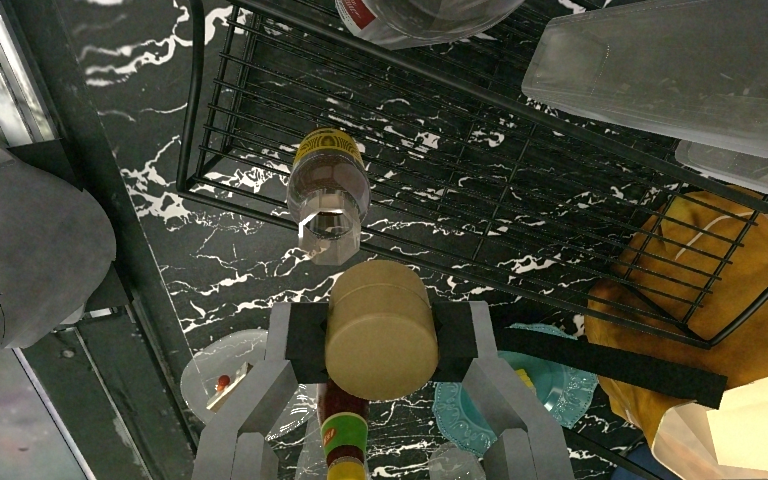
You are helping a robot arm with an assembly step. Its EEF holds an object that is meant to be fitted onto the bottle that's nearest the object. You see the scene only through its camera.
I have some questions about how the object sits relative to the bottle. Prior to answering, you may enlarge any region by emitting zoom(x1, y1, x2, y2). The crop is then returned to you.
zoom(250, 130, 490, 370)
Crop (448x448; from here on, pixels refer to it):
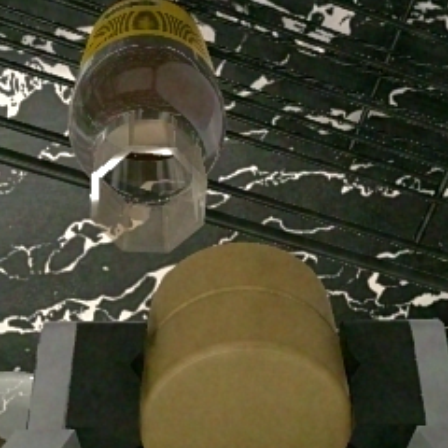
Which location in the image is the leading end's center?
[240, 318]
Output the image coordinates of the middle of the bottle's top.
[148, 200]
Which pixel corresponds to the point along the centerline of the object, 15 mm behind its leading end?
[243, 378]
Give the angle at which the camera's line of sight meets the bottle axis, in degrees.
21
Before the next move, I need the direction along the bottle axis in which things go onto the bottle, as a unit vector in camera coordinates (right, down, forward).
[-0.12, -0.37, 0.92]
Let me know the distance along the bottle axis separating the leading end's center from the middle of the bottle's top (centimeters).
3.65
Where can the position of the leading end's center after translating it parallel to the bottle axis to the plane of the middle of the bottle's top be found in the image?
[221, 229]
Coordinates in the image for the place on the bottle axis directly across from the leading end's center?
[149, 285]
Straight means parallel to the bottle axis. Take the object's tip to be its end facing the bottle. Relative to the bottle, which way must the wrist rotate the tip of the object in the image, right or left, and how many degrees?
Left, 4 degrees
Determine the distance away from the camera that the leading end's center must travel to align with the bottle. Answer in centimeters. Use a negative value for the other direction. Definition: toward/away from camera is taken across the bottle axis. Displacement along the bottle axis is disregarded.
-0.80
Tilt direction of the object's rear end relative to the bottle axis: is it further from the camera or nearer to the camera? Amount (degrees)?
5 deg further
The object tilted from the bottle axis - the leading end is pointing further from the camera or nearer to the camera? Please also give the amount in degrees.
5 deg nearer
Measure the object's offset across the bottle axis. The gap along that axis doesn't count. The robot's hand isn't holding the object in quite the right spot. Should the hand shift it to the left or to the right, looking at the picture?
It should shift it to the left.
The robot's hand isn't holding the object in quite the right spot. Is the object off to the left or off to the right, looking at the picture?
It's off to the right.
